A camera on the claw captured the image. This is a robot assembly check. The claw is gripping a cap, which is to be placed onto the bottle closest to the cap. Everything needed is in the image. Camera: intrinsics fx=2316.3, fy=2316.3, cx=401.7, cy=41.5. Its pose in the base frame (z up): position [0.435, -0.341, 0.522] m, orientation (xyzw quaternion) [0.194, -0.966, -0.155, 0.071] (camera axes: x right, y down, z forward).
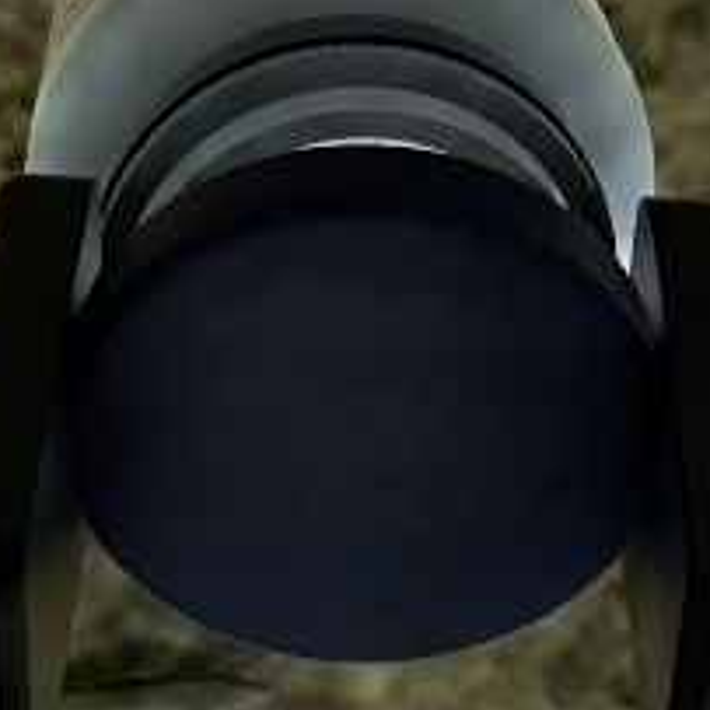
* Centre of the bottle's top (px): [359, 332]
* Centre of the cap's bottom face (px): [364, 387]
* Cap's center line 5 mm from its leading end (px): [363, 438]
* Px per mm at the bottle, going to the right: 14.4
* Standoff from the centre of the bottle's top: 9.4 mm
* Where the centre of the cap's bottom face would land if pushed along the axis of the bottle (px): [356, 324]
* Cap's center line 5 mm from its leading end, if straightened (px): [369, 424]
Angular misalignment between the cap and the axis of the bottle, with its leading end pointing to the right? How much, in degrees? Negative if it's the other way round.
6
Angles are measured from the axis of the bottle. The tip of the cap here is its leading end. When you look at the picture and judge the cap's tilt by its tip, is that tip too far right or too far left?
The tip is too far right.
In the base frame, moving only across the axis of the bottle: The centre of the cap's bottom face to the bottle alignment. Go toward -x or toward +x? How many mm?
-x, 0.5 mm
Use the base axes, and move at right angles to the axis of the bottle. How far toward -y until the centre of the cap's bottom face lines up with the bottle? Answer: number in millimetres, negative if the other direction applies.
-0.5
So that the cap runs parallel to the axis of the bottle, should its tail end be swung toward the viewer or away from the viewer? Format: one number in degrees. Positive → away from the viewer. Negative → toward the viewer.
-11
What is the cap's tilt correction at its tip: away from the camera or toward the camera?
The tip needs 11° away from the camera.
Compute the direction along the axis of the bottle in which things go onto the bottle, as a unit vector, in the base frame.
[0.00, 0.00, -1.00]
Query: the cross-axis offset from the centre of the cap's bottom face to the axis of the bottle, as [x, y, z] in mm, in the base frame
[-0.5, 0.5, 0.0]
